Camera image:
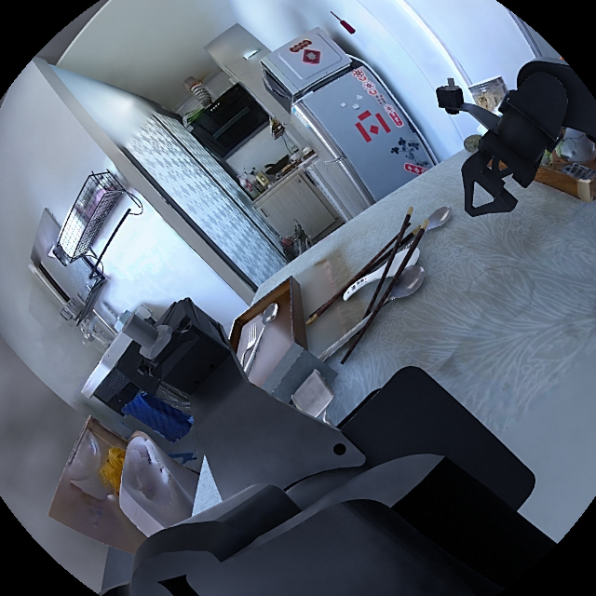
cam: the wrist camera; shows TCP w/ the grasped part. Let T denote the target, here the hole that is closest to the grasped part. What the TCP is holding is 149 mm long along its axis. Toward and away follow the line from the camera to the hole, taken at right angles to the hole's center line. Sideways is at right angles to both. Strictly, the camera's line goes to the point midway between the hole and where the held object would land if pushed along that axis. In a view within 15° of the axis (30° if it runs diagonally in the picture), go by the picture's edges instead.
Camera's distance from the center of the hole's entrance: 26.3 cm
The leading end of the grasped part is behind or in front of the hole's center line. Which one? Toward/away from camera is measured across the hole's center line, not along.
In front
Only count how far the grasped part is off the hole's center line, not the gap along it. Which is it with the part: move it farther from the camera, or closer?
Move it farther from the camera, 10 mm.
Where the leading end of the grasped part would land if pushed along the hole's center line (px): (300, 380)
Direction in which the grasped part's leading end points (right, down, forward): [-0.33, -0.19, 0.93]
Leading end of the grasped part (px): (303, 382)
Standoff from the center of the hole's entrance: 6 mm
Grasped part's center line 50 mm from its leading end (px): (323, 410)
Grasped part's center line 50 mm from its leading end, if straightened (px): (331, 405)
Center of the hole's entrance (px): (297, 394)
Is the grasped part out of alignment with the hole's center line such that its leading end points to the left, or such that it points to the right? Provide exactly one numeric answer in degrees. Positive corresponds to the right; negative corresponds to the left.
+8
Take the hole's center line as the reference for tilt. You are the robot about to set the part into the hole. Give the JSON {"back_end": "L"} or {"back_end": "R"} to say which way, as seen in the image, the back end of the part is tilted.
{"back_end": "L"}
